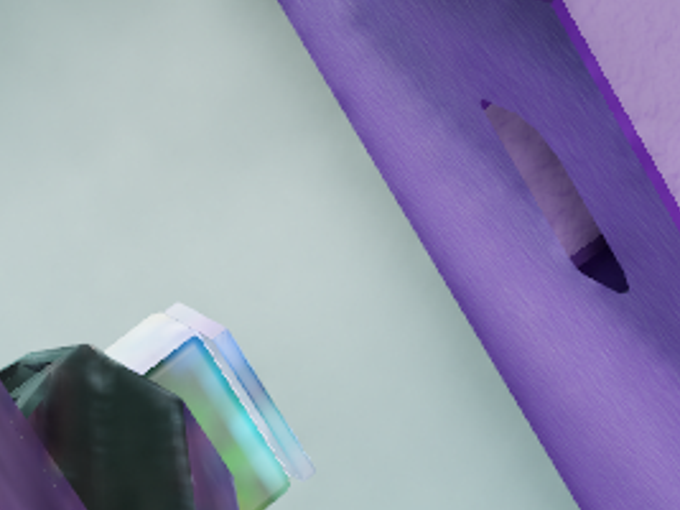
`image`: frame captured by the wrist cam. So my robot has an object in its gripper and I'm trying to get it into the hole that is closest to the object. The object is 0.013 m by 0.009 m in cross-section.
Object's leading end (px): x=247, y=385
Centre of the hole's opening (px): x=558, y=199
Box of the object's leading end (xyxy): [174, 295, 322, 476]
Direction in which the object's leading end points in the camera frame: [0.76, -0.56, 0.32]
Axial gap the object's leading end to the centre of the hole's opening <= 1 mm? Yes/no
No
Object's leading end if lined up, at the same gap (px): x=264, y=411
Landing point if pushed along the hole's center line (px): x=542, y=173
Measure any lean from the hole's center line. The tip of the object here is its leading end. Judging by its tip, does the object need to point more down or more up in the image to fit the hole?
down
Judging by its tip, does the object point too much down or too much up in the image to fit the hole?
up
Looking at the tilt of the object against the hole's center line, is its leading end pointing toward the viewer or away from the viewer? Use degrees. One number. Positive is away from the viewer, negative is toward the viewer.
4.3
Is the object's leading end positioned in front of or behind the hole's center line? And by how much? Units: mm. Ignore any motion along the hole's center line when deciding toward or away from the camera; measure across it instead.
0.8 mm in front
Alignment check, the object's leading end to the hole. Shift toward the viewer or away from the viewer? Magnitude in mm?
0.8 mm away
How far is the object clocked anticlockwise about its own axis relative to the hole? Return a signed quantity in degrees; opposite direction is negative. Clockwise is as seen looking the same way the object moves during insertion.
-2.6
